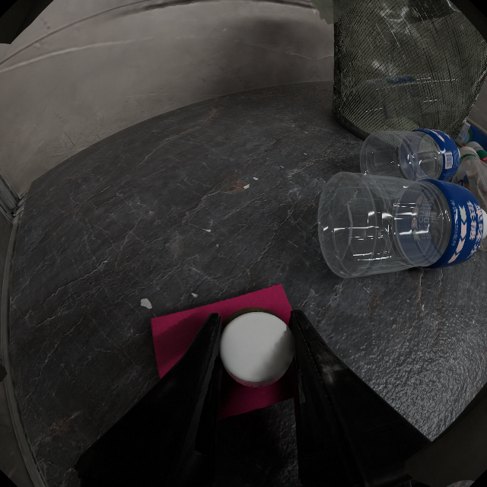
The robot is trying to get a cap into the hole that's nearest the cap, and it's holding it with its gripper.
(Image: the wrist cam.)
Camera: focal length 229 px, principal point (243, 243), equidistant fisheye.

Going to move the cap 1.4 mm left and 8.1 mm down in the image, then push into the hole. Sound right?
Not yet. That move goes the wrong way. Tilt the cap's back end 6 degrees down in the image, pivoting on its bottom. Move the cap 1.4 mm left and 8.1 mm up in the image. Then slide it straight in.
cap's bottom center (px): (256, 354)
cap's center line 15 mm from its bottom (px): (256, 345)
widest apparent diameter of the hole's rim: 65 px
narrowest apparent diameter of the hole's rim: 62 px
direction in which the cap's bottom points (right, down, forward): [0.04, 0.67, 0.74]
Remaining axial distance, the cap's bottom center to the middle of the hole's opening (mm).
Unclear from nearly end-on: probably 5 to 17 mm. A side view would settle it.
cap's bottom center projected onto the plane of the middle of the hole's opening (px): (256, 357)
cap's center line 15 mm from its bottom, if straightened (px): (256, 349)
